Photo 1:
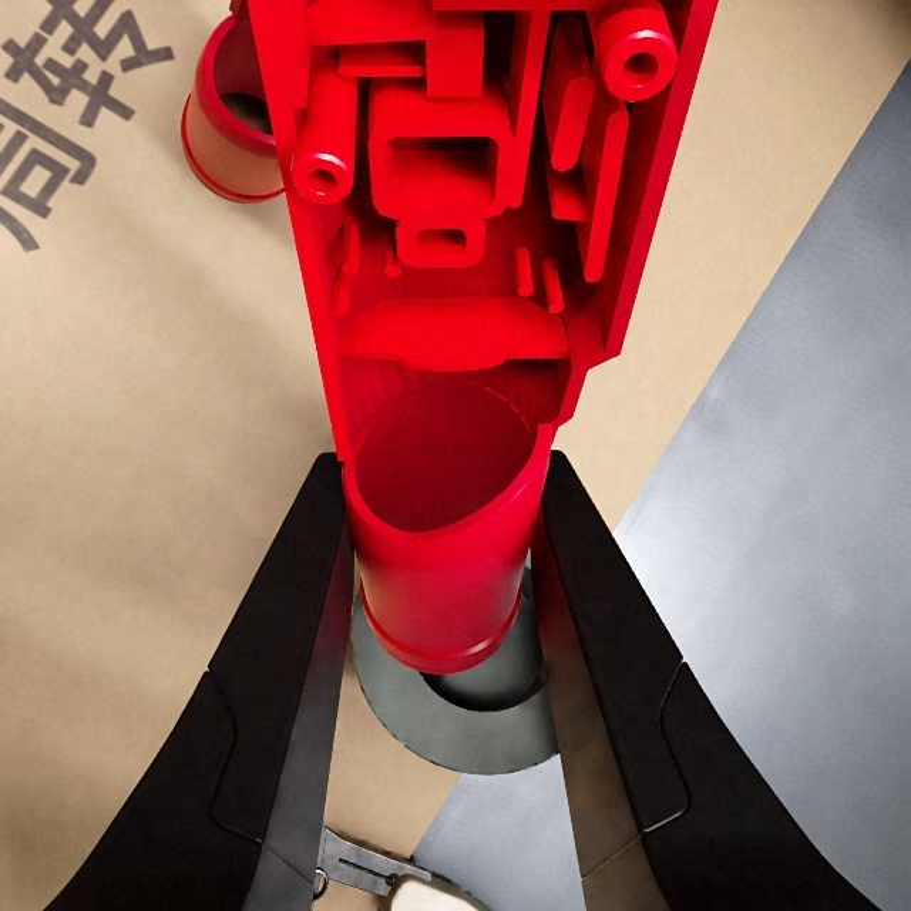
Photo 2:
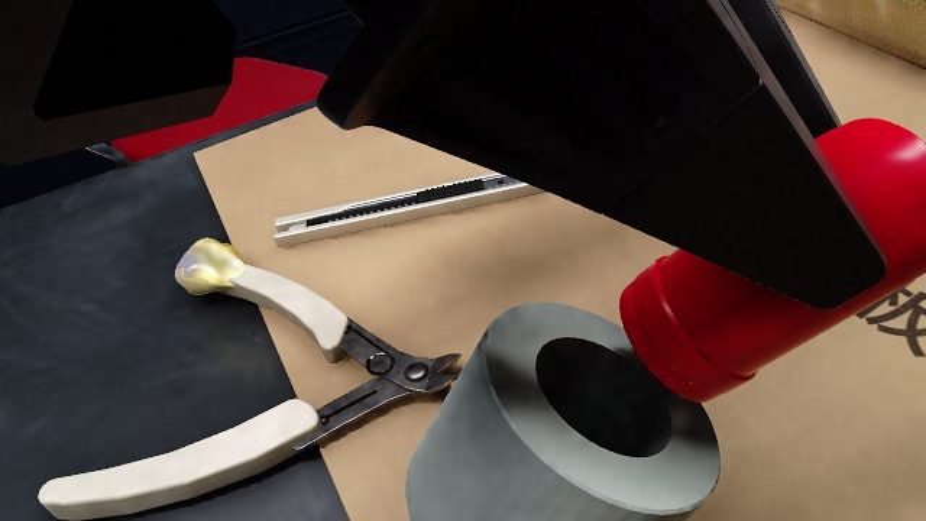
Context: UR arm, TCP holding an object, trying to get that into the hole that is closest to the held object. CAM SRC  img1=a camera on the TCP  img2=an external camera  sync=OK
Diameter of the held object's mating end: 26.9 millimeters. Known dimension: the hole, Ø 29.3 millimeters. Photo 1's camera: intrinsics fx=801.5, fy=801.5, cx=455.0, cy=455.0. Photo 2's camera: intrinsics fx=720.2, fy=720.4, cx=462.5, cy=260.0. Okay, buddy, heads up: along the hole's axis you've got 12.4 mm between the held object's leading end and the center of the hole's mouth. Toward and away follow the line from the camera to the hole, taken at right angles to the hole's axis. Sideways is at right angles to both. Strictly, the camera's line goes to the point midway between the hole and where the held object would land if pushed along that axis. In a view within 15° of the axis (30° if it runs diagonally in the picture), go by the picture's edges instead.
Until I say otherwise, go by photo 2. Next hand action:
Tilt the object's tail end 14.9 degrees left, pivoting on its leading end. Shift the object 3 mm left and 9 mm towards the camera. Then push it straight in.
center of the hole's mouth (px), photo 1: (485, 630)
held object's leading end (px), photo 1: (441, 602)
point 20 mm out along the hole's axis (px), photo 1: (491, 620)
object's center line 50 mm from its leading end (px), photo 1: (442, 448)
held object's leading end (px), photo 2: (667, 342)
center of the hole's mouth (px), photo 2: (604, 393)
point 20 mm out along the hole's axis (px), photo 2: (661, 319)
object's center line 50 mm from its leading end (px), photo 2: (915, 173)
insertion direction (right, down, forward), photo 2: [-0.40, 0.75, 0.53]
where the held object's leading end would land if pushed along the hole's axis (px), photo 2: (633, 385)
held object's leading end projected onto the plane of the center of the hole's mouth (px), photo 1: (441, 610)

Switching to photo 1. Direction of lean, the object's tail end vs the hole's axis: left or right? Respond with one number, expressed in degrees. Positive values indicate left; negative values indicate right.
-0.4

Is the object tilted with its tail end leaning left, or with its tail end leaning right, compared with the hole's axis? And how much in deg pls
right, 0.4 degrees

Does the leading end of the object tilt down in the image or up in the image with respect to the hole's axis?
down

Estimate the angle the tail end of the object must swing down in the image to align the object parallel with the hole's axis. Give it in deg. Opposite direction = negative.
14.9
